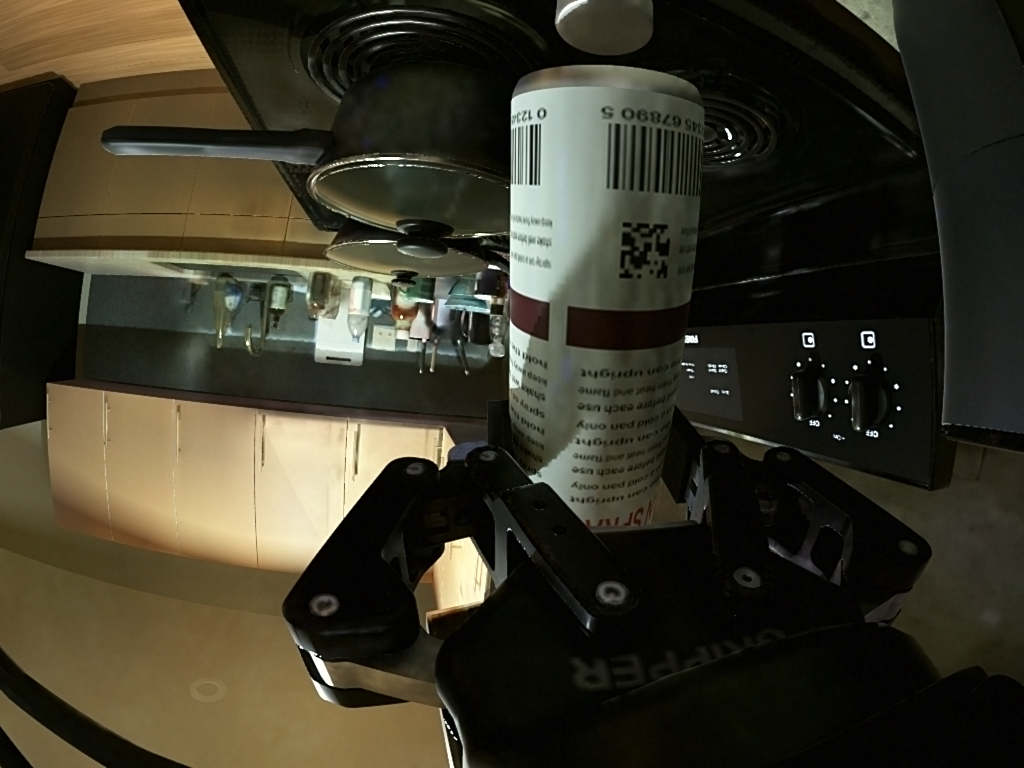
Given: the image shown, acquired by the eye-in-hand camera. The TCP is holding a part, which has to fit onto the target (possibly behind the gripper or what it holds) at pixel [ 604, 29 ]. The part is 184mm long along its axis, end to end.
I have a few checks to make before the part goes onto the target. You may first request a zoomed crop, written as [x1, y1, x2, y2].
[390, 0, 850, 460]
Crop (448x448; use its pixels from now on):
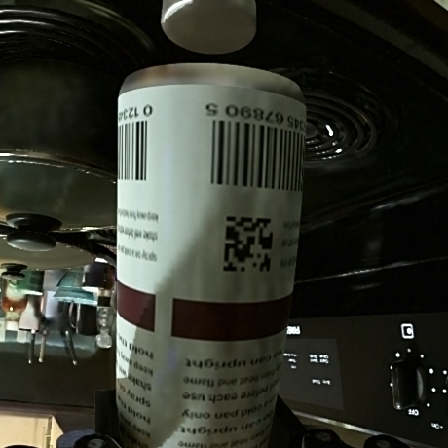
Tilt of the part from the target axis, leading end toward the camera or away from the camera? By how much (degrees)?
22.8 degrees toward
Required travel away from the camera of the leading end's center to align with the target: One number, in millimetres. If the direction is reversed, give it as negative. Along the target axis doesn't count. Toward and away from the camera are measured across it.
-11.5
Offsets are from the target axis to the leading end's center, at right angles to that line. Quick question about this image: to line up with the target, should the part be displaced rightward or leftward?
It should be displaced leftward.
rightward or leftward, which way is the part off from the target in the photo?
rightward
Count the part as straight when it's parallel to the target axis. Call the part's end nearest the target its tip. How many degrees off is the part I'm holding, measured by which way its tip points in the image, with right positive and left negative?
-1.7°
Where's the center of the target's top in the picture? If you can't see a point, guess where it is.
(208, 28)
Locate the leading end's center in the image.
(212, 82)
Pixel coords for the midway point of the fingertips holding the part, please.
(183, 407)
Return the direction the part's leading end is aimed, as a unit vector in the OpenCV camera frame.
[0.01, -0.91, -0.42]
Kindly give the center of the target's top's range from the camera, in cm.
13.7 cm
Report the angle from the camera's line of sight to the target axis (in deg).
48.7
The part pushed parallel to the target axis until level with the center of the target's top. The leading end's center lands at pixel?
(213, 52)
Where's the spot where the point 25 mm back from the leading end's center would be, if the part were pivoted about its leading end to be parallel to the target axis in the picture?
(208, 158)
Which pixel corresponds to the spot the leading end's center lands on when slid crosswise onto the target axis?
(207, 59)
